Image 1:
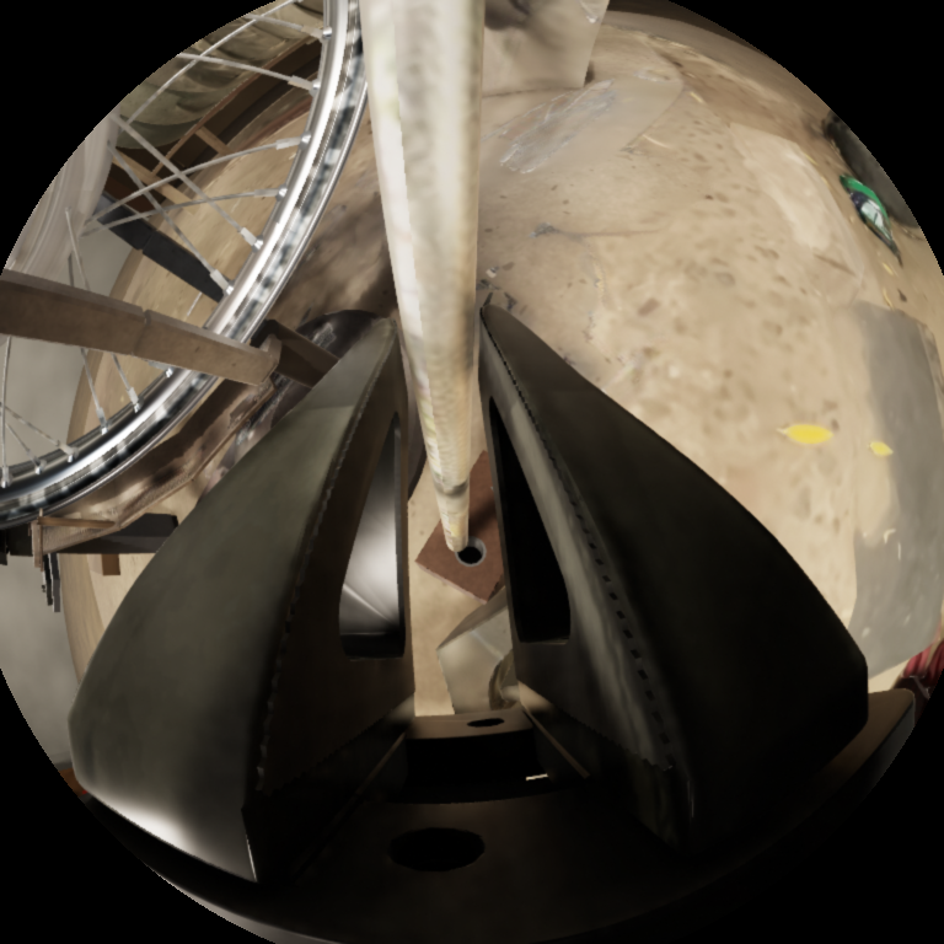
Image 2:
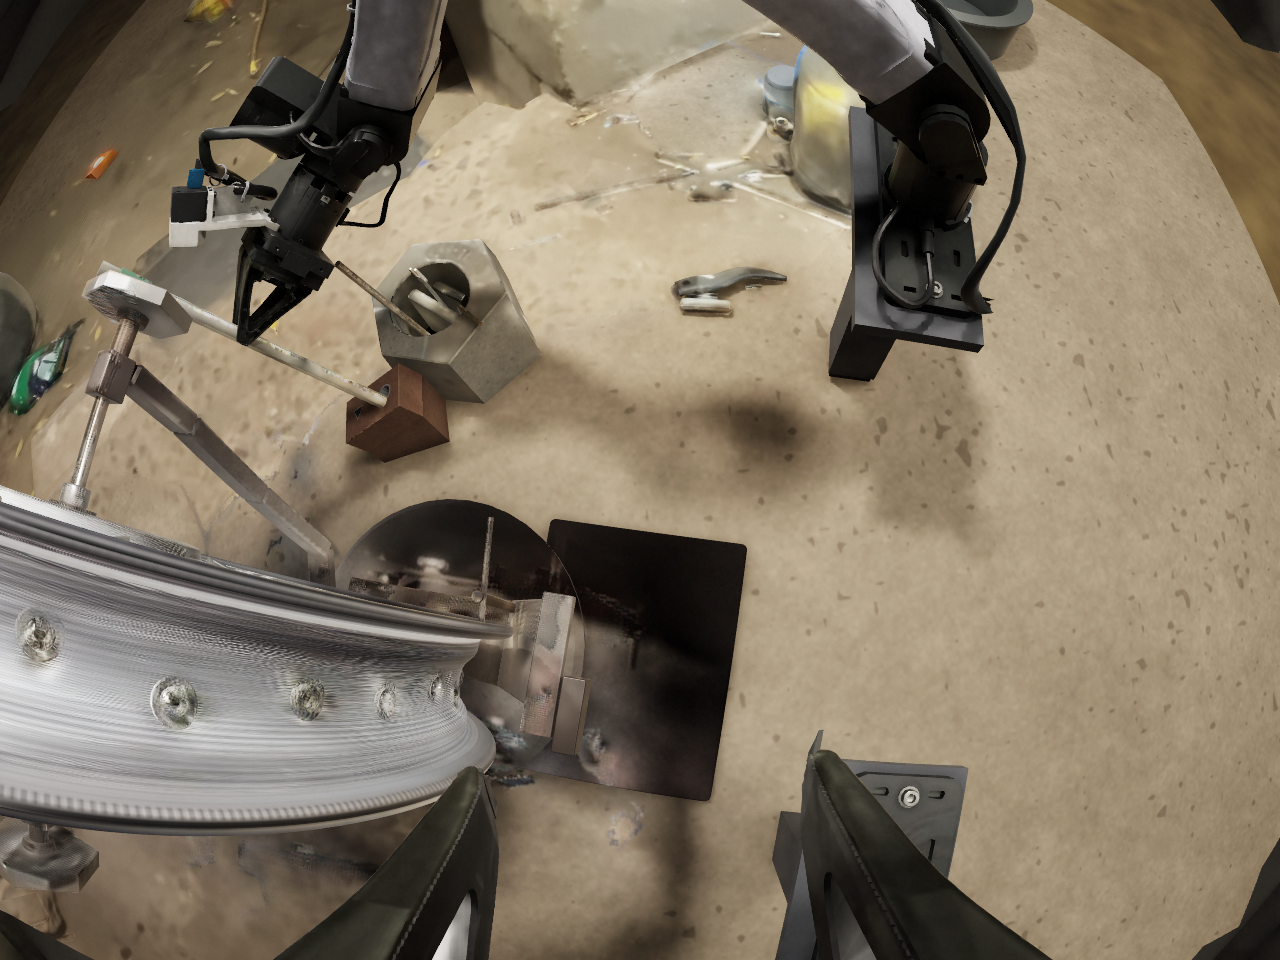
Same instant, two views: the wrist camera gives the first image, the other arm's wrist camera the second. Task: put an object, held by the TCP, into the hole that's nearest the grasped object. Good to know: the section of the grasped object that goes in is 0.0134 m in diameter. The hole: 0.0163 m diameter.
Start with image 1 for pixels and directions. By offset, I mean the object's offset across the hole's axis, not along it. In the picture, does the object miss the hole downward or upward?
It misses upward in the picture.
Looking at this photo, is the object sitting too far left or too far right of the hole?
It's sitting too far left.
